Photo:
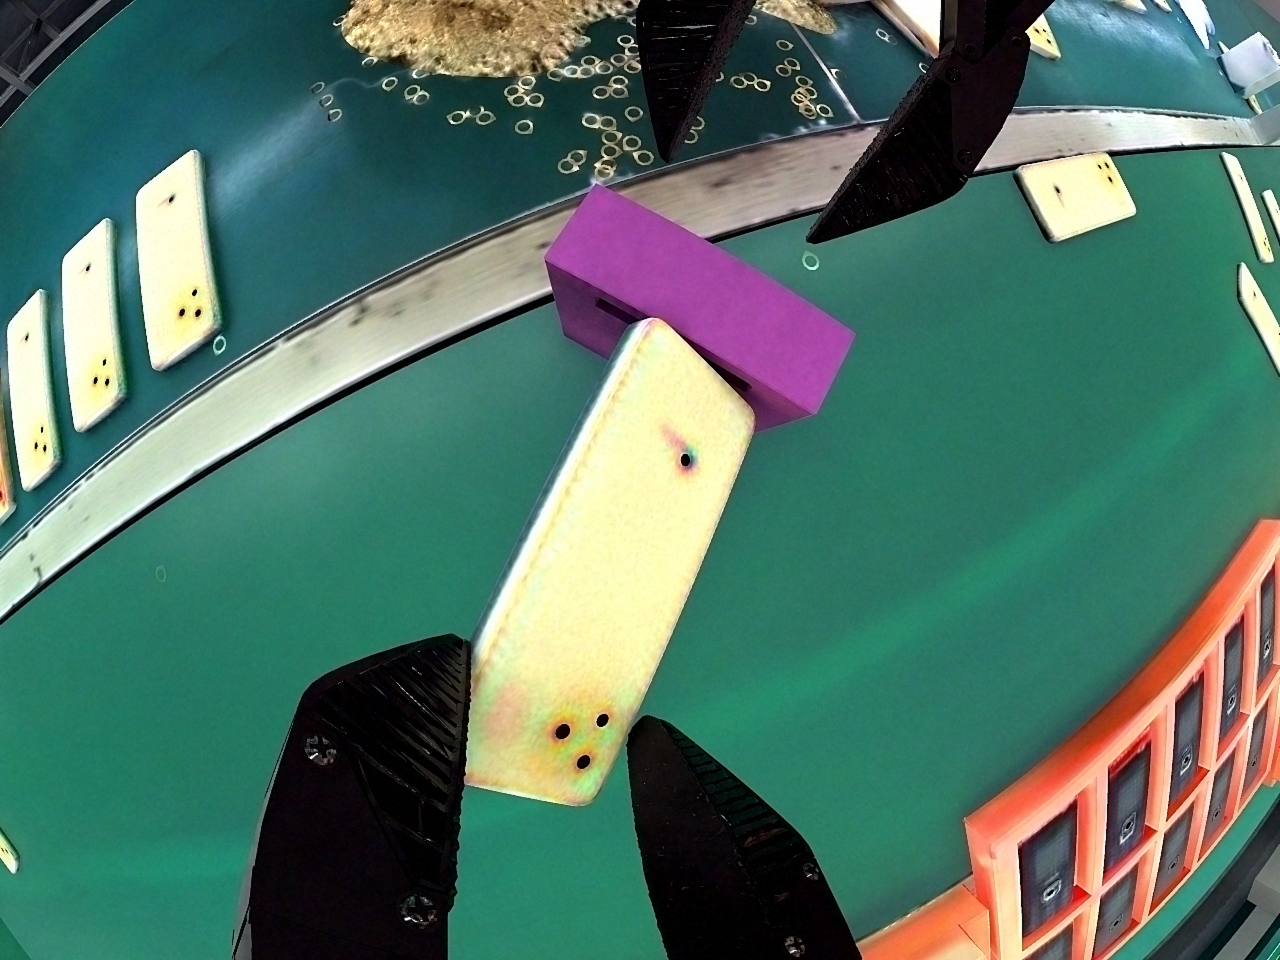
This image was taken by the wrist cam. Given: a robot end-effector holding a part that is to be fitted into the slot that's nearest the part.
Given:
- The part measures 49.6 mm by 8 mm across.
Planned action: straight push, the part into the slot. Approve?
Not yet. Tilt the part's rear end 4° to the left and 15° further from the camera, pivoting on its leading end. Twist it 32° anticlockwise, as seen from its rear end. Shift the part 10.7 mm to the left and 4.2 mm further from the camera. Then guide it straight in.

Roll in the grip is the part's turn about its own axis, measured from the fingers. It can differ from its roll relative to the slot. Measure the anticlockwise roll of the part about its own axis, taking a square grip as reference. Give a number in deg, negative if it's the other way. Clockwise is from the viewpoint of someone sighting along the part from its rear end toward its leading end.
-14

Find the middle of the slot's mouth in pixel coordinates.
(672, 343)

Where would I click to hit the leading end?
(703, 366)

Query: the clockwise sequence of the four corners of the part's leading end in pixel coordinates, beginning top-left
(639, 317), (659, 312), (758, 411), (738, 412)

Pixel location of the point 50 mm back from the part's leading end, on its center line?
(630, 528)

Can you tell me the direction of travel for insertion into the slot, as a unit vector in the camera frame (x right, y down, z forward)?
[0.49, -0.87, 0.04]

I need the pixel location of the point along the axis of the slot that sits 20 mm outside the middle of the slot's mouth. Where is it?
(637, 403)

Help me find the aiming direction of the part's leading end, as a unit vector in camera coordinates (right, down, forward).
[0.40, -0.87, 0.28]

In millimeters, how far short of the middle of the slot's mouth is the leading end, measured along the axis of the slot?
2.5 mm

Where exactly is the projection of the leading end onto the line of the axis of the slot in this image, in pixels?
(668, 351)

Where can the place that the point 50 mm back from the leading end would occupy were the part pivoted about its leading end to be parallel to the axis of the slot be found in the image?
(613, 523)

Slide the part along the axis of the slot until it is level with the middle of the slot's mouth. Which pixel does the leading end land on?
(707, 359)
